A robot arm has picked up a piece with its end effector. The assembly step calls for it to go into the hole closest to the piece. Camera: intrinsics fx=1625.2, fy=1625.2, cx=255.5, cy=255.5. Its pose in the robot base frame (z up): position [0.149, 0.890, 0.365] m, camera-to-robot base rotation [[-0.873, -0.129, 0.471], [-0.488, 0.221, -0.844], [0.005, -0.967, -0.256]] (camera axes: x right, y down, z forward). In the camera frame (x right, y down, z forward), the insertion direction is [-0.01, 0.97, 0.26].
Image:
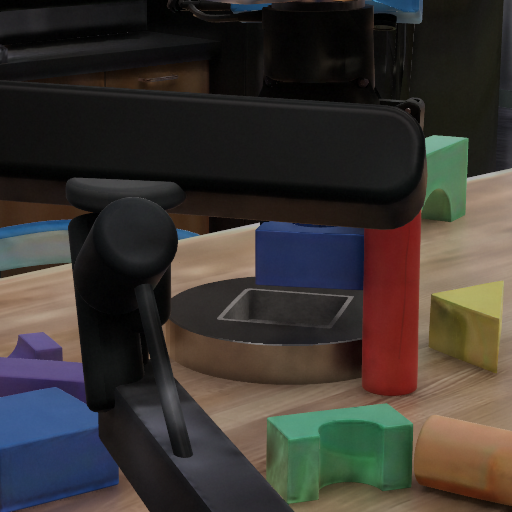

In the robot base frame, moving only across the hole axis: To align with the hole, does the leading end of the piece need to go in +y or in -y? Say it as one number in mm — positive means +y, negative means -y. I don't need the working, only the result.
-25

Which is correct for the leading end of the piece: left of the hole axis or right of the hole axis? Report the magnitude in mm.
23 mm right

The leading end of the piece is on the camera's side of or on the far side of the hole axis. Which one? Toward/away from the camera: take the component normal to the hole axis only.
Camera's side

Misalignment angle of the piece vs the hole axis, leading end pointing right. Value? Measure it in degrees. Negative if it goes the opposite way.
1

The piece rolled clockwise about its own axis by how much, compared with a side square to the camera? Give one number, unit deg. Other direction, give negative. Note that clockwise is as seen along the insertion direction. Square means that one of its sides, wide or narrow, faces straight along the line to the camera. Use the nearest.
11

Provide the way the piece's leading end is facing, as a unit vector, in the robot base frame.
[-0.03, 0.04, -1.00]

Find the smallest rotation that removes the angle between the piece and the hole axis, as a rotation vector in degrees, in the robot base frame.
[-2, -2, 0]

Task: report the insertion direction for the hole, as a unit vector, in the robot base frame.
[0.00, 0.00, -1.00]

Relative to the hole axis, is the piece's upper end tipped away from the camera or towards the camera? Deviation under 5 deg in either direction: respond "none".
none

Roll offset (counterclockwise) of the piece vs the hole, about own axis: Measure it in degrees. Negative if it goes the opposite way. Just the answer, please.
1

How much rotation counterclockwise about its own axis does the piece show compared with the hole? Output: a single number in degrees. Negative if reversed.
1

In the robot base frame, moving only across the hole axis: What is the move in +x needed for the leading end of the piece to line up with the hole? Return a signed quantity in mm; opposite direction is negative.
39
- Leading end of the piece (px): [319, 275]
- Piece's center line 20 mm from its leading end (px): [319, 247]
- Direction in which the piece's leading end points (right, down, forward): [0.00, 0.98, 0.21]
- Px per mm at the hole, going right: 1.4
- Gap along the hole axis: 35 mm
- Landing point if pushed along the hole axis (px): [318, 324]
